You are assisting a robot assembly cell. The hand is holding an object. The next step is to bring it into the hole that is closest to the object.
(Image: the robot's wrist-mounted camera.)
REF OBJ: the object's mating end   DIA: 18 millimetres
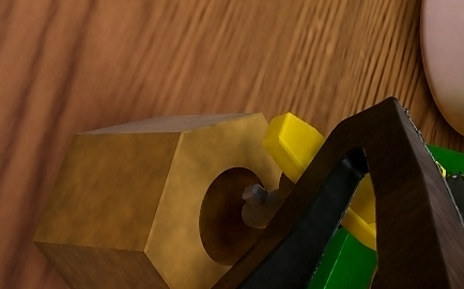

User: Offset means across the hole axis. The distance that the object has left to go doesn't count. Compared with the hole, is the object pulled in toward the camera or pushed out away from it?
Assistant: Pushed out

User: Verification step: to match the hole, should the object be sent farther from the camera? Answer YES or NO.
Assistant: NO

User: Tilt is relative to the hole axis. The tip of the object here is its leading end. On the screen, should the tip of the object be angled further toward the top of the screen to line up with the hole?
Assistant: Yes
